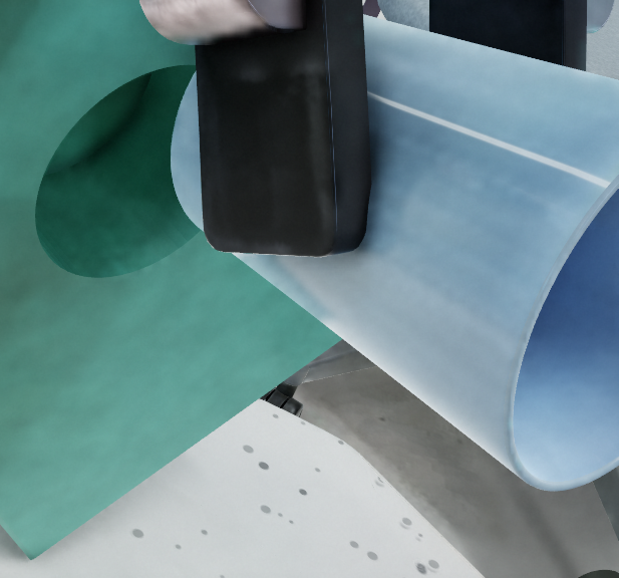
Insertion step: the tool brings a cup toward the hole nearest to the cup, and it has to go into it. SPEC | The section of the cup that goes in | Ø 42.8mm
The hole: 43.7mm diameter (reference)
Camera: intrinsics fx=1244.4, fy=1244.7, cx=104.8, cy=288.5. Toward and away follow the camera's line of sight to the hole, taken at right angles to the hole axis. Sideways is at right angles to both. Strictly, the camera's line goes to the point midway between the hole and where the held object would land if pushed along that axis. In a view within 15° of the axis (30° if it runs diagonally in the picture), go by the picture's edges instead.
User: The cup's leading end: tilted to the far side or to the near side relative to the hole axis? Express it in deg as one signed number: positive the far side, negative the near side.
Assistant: 6
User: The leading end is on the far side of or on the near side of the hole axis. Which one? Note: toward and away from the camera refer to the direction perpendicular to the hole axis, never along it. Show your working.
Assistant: Leading end at [265, 121], hole at [147, 176]
Gap along the axis ≈ 19.8 mm
Pushed straight in, it lands at [194, 56]
Its miss has a component of 50.6 px to the near side
Scale that way ≈ 3.94 px/mm
Offset = 50.6 / 3.94 = 12.8 mm
Answer: near side
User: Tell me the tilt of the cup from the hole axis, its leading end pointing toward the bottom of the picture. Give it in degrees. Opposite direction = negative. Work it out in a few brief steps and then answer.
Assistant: Leading end at [265, 121]
50 mm back along its center line: [535, 255]
If it were straight, that would be at [494, 330]
The difference has a component of 80.0 px toward the top of the picture
At about 8.13 px/mm, that's 80.0 / 8.13 = 9.8 mm
Its rear end leans asin(9.8 / 50) = 11° that way, so its leading end points toward the bottom of the picture
Answer: 11
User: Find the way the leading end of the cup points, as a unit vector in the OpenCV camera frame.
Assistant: [-0.58, -0.42, 0.70]
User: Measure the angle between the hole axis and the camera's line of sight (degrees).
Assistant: 50°
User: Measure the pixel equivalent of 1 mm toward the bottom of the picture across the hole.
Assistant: 5.8
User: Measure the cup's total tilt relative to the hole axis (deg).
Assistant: 13°
